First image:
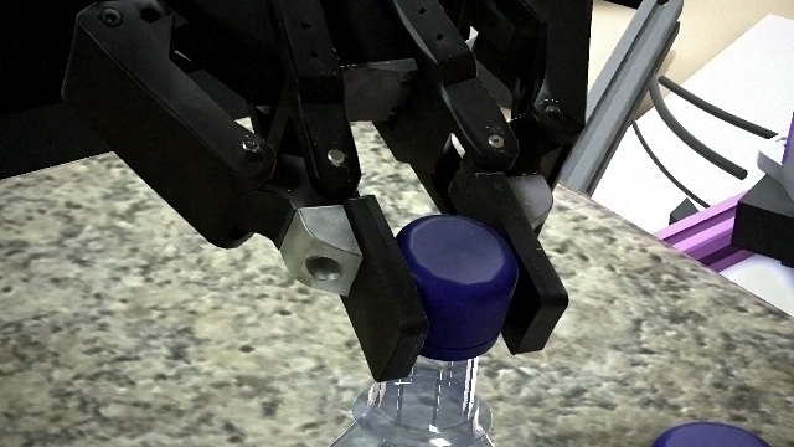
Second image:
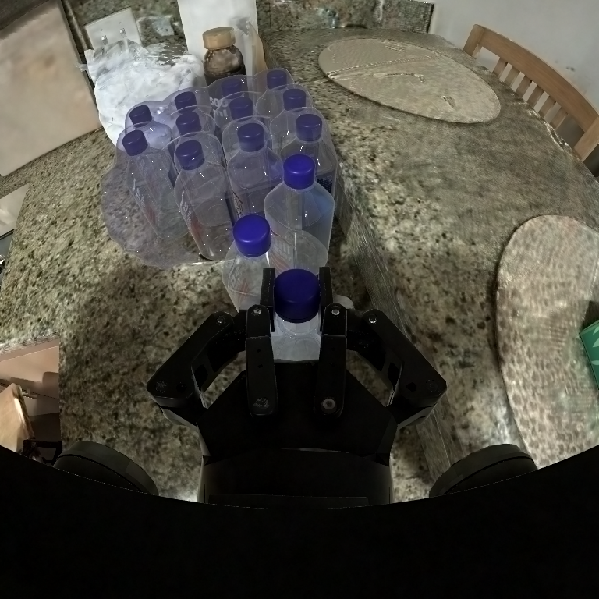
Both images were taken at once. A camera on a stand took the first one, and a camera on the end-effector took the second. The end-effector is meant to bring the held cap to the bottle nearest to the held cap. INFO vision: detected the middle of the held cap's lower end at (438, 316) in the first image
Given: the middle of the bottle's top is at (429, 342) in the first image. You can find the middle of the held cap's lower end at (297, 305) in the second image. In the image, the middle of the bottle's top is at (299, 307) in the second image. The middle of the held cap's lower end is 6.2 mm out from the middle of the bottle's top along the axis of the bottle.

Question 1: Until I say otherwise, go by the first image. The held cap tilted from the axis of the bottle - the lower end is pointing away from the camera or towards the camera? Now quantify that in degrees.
Away, 14°
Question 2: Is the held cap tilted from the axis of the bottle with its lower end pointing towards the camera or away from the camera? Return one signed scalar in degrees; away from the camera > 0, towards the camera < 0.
14
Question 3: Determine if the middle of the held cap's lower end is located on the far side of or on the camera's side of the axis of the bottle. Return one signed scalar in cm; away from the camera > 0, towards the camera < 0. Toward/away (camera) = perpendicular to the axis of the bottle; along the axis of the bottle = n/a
0.14
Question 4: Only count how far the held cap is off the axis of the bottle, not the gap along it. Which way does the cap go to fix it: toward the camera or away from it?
Toward the camera, 1.4 mm.
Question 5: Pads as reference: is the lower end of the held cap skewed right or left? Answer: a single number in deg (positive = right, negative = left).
-1
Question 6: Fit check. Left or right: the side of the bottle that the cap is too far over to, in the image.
Right
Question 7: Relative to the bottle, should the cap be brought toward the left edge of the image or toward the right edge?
It should be brought toward the left edge.
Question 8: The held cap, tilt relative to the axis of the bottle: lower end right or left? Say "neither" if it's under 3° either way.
Left
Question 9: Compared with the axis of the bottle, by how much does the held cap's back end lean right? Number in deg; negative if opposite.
8
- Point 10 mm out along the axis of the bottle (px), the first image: (433, 304)
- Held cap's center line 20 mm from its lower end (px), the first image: (457, 252)
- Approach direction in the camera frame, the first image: [-0.09, 0.89, 0.45]
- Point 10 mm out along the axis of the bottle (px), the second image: (299, 301)
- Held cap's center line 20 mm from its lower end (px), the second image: (296, 283)
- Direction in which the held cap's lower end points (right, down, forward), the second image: [0.01, 0.64, 0.77]
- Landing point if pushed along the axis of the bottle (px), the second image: (297, 308)
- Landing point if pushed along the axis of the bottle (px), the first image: (435, 340)
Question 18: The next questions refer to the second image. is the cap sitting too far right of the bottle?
no
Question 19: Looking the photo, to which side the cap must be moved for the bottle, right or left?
Right
